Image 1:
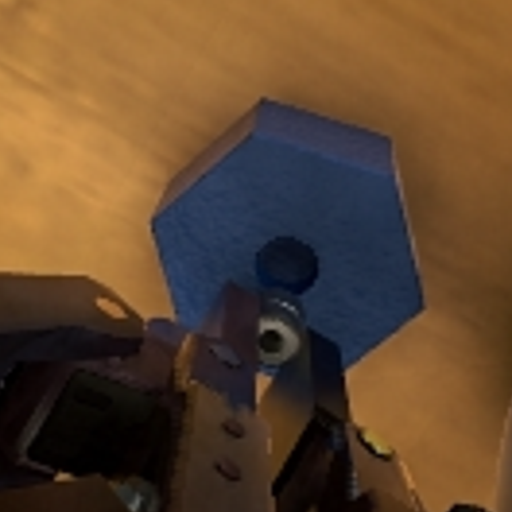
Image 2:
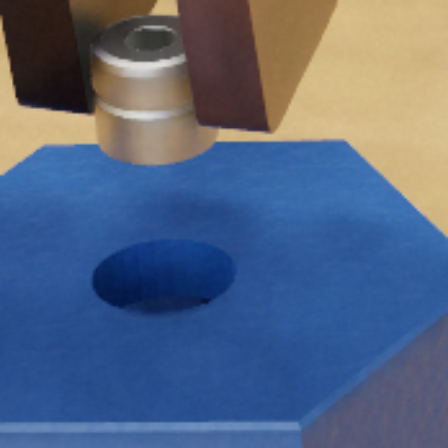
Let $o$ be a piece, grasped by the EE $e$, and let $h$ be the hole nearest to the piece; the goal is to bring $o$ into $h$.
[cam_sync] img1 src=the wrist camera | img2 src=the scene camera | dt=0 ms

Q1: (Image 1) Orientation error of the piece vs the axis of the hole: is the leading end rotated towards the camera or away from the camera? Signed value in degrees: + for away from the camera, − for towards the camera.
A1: 0
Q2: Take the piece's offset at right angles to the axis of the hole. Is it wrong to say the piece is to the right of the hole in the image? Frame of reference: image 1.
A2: Yes
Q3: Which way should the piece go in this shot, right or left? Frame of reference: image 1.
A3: It should go right.
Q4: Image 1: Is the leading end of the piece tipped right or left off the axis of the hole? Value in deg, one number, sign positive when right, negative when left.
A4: 1
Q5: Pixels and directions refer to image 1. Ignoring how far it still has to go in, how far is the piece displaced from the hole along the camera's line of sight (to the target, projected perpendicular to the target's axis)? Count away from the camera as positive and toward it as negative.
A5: +3.3 mm
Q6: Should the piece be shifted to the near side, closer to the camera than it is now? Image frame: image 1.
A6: Yes
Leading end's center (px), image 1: [276, 313]
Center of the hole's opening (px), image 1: [286, 266]
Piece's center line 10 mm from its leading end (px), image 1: [271, 342]
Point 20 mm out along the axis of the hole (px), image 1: [279, 319]
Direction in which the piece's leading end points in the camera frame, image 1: [0.10, -0.22, 0.97]
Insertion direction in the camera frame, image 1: [0.09, -0.22, 0.97]
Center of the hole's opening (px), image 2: [163, 275]
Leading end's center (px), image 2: [158, 137]
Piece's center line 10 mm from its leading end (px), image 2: [150, 39]
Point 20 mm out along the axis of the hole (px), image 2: [145, 82]
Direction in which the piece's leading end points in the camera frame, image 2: [0.10, 0.86, 0.50]
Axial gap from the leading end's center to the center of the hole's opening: 12.5 mm
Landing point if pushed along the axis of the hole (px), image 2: [169, 257]
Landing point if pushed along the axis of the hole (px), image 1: [281, 281]
